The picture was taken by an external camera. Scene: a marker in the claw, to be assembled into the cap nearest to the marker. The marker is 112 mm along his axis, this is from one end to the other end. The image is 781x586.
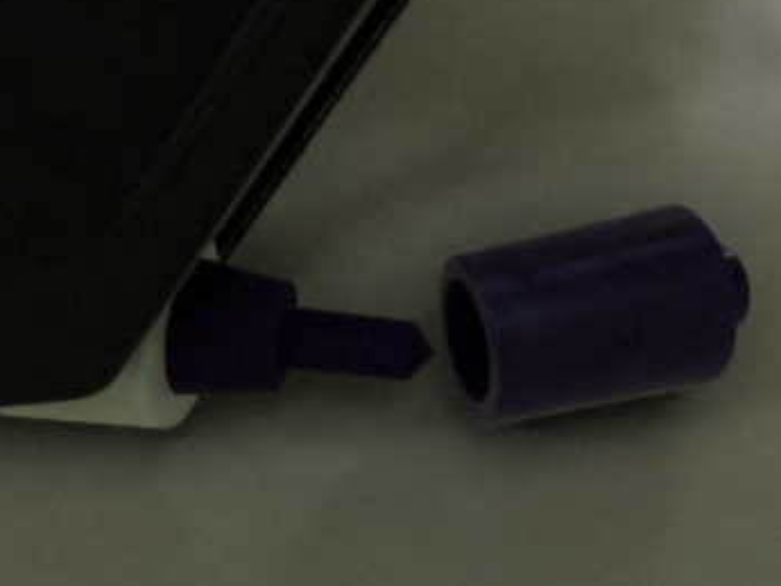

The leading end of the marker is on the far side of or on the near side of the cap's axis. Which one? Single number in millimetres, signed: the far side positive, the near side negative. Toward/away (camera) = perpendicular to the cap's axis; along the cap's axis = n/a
-2.5

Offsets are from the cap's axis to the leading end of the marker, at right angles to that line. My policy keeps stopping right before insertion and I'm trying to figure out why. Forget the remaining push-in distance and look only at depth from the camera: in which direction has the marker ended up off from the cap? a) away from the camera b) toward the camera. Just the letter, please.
b

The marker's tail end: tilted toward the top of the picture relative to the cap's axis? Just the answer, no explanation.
yes

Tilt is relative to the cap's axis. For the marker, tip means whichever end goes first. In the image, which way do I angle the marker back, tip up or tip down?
Tip up

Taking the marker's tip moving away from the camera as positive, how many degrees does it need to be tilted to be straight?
17°

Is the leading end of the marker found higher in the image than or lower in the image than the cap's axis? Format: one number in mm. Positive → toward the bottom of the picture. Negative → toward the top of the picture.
0.5
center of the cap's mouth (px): (466, 341)
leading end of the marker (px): (435, 353)
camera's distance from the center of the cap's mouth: 7.8 cm
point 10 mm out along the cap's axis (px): (349, 365)
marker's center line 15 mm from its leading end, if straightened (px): (240, 395)
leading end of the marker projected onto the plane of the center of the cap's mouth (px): (475, 345)
